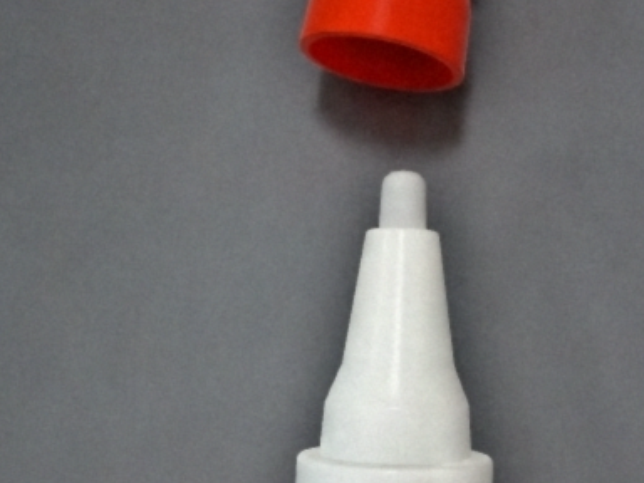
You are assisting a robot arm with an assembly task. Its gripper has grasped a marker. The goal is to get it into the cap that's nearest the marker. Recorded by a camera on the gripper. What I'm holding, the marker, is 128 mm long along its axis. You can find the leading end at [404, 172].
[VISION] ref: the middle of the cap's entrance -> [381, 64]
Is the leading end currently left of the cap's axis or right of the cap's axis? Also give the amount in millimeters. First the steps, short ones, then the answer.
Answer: Leading end at [404, 172], cap at [381, 64]
Gap along the axis ≈ 9.5 mm
Pushed straight in, it lands at [424, 62]
Its miss has a component of 41.8 px right
Scale that way ≈ 11.73 px/mm
Offset = 41.8 / 11.73 = 3.6 mm
=> right, 3.6 mm

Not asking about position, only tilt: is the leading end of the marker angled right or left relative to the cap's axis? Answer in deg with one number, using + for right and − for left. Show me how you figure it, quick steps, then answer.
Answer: Leading end at [404, 172]
20 mm back along its center line: [396, 412]
If it were straight, that would be at [362, 409]
The difference has a component of 34.5 px right
At about 12.15 px/mm, that's 34.5 / 12.15 = 2.8 mm
Its back end leans asin(2.8 / 20) = 8° that way, so its leading end points left
=> -8

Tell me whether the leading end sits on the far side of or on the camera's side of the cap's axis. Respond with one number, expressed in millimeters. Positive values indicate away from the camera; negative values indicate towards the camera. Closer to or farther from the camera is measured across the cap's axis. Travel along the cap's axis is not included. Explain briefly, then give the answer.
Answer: Leading end at [404, 172], cap at [381, 64]
Gap along the axis ≈ 9.5 mm
Pushed straight in, it lands at [424, 62]
Its miss has a component of 10.2 px towards the camera
Scale that way ≈ 3.58 px/mm
Offset = 10.2 / 3.58 = 2.8 mm
=> -2.8

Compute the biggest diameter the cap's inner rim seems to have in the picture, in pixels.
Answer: 148 px

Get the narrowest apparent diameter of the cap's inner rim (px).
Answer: 44 px

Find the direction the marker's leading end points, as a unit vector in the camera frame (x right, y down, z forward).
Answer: [0.03, -1.00, 0.05]

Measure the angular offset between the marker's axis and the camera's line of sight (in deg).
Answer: 79 degrees
